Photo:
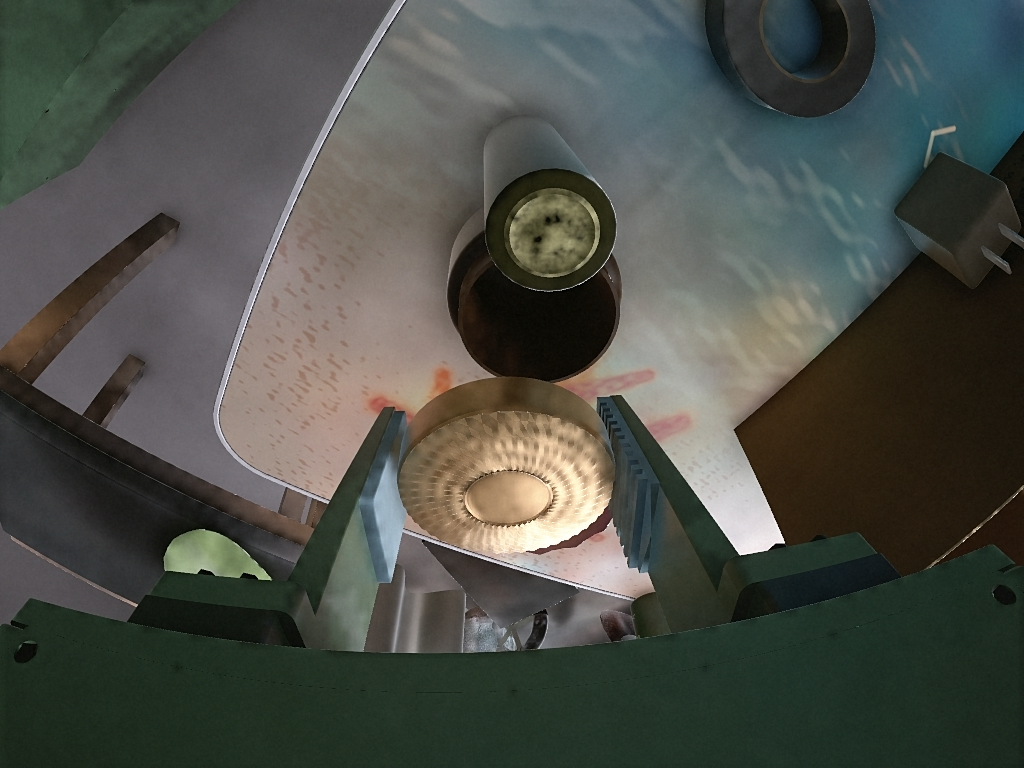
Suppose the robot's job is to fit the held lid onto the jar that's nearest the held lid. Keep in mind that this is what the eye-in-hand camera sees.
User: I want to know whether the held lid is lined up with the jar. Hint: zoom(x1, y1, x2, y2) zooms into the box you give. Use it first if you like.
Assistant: zoom(260, 180, 720, 640)
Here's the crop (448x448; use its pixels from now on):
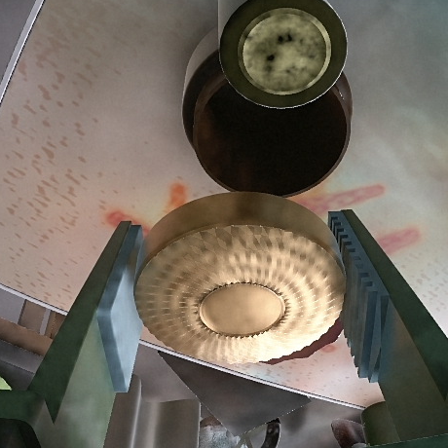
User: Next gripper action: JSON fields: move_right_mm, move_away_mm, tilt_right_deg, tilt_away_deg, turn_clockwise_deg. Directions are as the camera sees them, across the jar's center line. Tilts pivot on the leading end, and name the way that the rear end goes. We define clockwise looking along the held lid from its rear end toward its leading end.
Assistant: {"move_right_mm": 13.6, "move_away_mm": -21.8, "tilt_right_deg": 0, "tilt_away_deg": 0, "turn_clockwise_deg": 0}
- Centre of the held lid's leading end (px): (239, 271)
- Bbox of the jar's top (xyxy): [193, 63, 350, 200]
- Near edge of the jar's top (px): (266, 62)
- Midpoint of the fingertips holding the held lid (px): (238, 254)
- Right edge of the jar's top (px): (351, 128)
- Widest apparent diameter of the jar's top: 158 px
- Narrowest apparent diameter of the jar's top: 134 px
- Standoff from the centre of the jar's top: 31.2 mm
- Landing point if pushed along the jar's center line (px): (234, 200)
